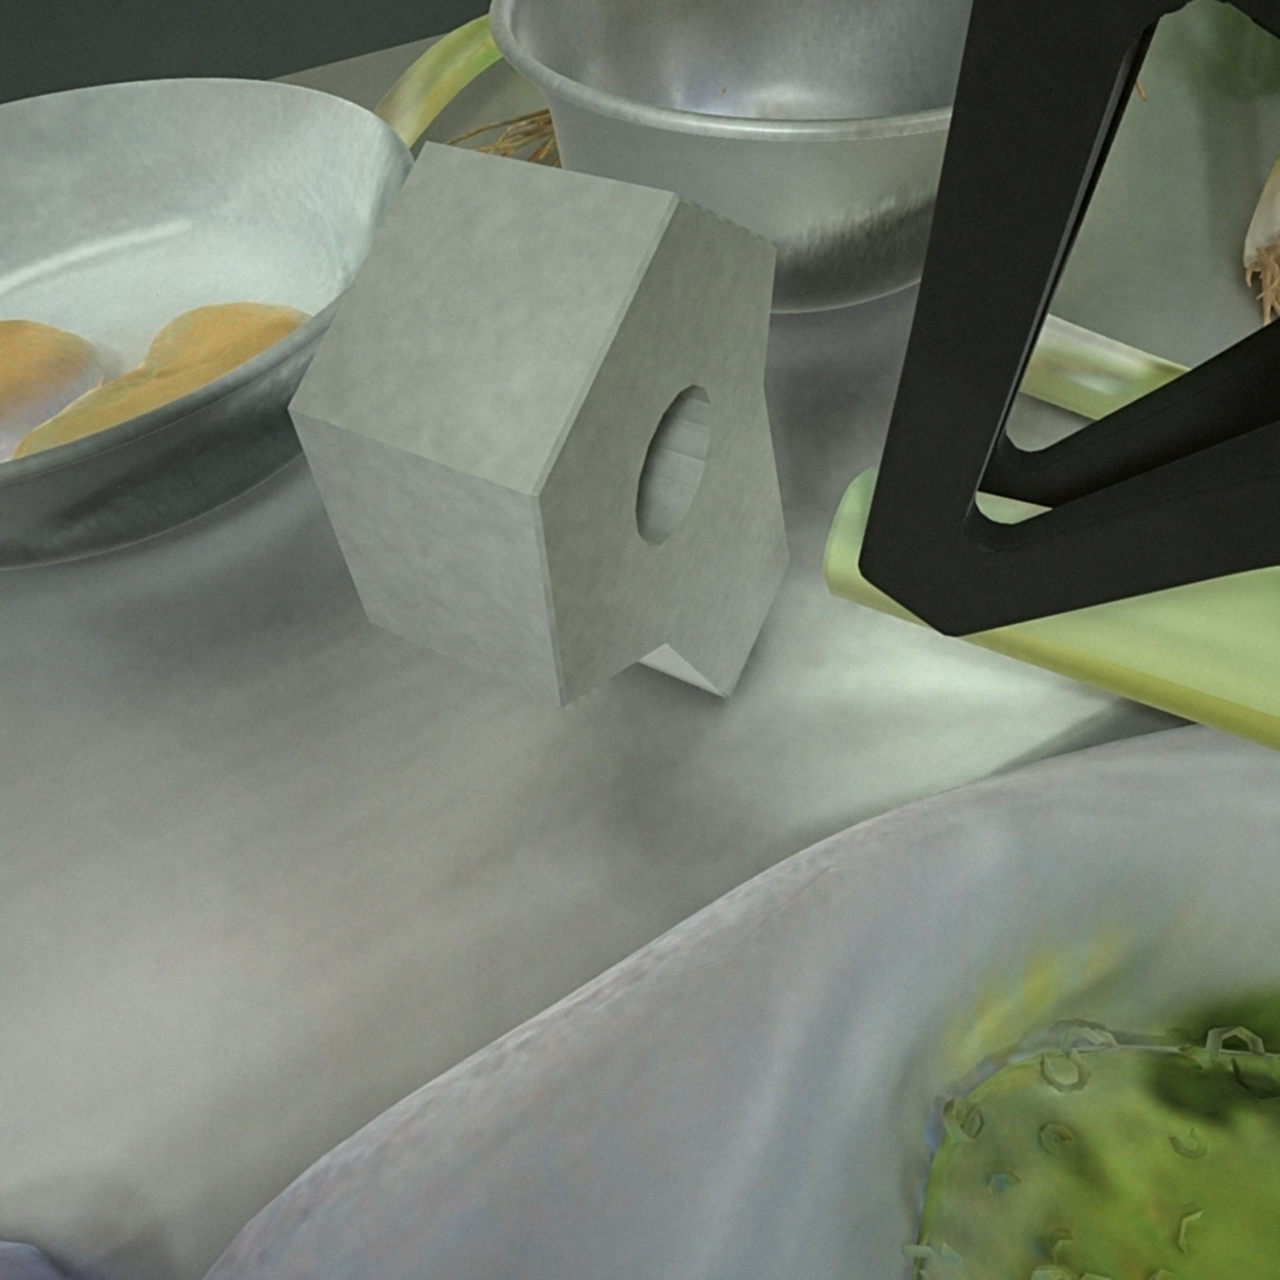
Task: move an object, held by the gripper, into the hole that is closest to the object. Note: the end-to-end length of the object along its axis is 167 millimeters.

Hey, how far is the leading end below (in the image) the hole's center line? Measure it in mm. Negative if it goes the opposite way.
0.2

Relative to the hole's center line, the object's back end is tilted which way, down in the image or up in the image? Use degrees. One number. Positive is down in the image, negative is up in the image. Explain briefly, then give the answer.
Leading end at (839, 523)
30 mm back along its center line: (1083, 605)
If it were straight, that would be at (1084, 604)
The difference has a component of 1.6 px down in the image
At about 8.78 px/mm, that's 1.6 / 8.78 = 0.2 mm
Its back end leans asin(0.2 / 30) = 0° that way
Answer: 0

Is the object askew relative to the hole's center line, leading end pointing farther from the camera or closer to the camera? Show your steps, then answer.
If it were straight, the object would be seen about 80° from end-on
It's seen about 82° from end-on
Its back end leans 82 - 80 = 2° farther from the camera, so its leading end points closer to the camera
Answer: Closer

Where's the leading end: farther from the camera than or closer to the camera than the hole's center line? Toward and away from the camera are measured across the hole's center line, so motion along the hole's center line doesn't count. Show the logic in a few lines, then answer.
Leading end at (839, 523), hole at (675, 468)
Gap along the axis ≈ 22.7 mm
Pushed straight in, it lands at (680, 472)
Its miss has a component of 6.0 px farther from the camera
Scale that way ≈ 2.62 px/mm
Offset = 6.0 / 2.62 = 2.3 mm
Answer: Farther

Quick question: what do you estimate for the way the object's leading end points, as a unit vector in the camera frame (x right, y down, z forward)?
[-0.88, -0.36, 0.30]

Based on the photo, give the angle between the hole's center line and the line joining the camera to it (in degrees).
69 deg
